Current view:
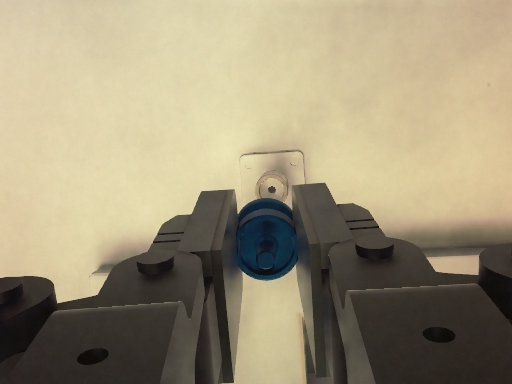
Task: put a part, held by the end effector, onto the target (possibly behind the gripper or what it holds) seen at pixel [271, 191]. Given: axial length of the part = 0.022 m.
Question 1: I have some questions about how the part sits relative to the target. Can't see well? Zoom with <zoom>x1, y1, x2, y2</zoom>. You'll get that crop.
<zoom>190, 160, 330, 300</zoom>
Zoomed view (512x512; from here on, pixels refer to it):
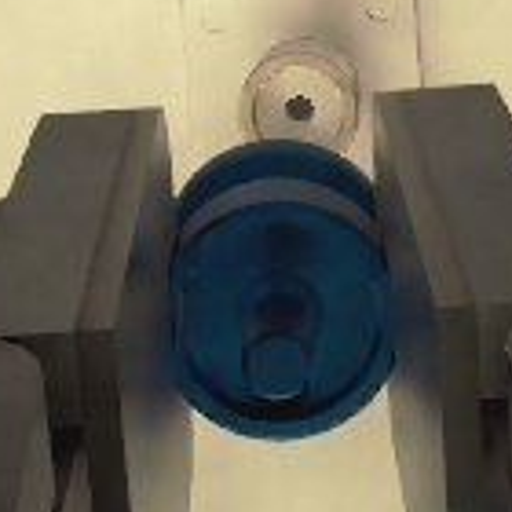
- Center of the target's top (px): (296,113)
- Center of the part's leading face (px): (280,247)
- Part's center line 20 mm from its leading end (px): (281,352)
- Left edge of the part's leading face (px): (163,248)
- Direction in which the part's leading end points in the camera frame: [0.02, -0.21, 0.98]
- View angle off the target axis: 6.0 deg
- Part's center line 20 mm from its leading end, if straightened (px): (257,307)
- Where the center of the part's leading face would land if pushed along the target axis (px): (292,217)

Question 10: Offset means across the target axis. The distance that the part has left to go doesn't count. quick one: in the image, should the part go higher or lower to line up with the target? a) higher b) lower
a

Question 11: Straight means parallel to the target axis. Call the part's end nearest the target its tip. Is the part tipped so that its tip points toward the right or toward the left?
Its tip points toward the left.

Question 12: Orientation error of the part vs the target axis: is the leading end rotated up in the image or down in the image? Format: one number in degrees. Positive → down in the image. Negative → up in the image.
-6.8

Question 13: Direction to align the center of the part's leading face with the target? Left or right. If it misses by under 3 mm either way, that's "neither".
neither
